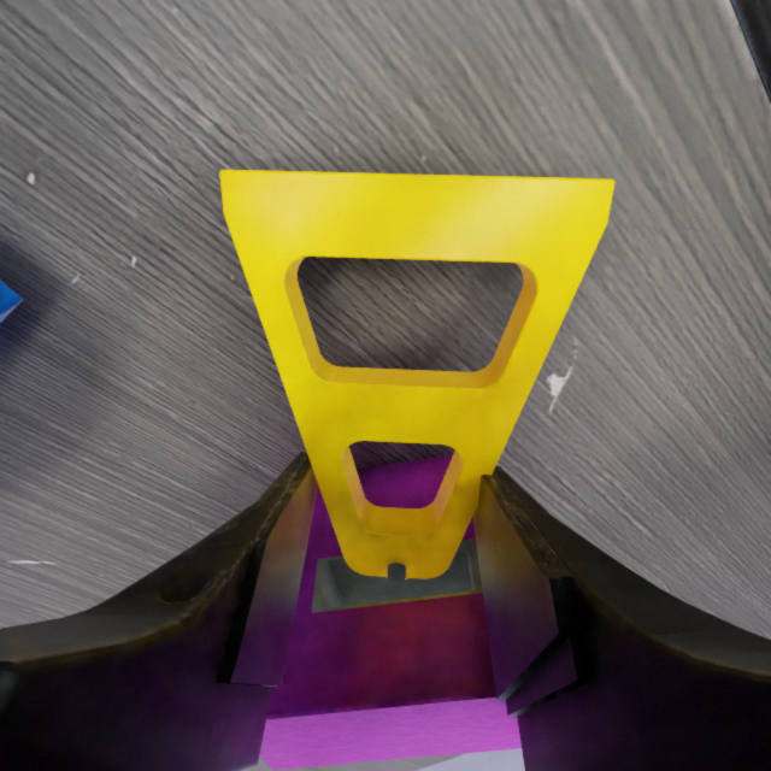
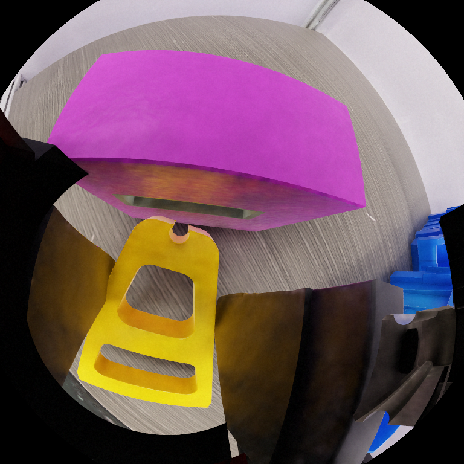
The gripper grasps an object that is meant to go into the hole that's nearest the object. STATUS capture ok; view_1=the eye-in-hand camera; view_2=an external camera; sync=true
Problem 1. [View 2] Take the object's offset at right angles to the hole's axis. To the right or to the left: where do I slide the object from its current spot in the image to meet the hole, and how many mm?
To the right, 1.5 mm

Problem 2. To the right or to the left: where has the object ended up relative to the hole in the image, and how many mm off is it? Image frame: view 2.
To the left, 1.5 mm

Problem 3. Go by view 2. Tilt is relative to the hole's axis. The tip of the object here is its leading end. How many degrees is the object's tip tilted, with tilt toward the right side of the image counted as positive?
11°

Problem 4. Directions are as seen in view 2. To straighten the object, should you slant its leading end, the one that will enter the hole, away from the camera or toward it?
away

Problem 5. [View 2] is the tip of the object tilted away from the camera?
no

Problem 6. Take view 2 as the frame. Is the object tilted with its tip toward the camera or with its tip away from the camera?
It's tilted 14° with its tip toward the camera.
